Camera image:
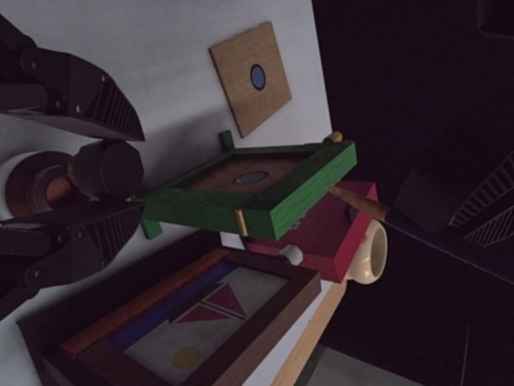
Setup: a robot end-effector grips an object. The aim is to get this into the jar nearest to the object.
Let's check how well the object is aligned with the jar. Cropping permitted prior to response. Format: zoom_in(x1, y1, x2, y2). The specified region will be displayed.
zoom_in(0, 90, 170, 260)
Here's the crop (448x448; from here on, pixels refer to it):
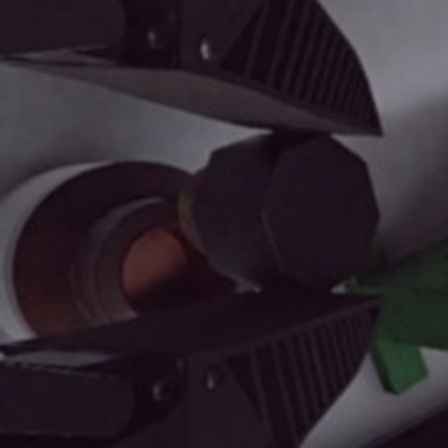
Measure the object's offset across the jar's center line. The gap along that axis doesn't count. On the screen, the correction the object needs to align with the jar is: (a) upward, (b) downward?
(b) downward
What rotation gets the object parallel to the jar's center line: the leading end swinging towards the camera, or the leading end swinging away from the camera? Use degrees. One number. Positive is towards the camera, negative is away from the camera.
-17
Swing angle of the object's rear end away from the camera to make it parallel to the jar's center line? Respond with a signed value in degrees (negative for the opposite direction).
-17
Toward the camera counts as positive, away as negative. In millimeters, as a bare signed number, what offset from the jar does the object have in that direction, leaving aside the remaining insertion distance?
0.7
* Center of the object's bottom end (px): (218, 210)
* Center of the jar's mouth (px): (182, 274)
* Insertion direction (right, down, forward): [-0.79, -0.05, 0.61]
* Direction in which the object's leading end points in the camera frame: [-0.94, -0.05, 0.35]
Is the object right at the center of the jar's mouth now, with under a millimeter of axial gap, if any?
No
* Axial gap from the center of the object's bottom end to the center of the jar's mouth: 17.1 mm
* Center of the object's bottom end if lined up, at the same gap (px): (217, 278)
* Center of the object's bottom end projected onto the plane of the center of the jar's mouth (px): (182, 210)
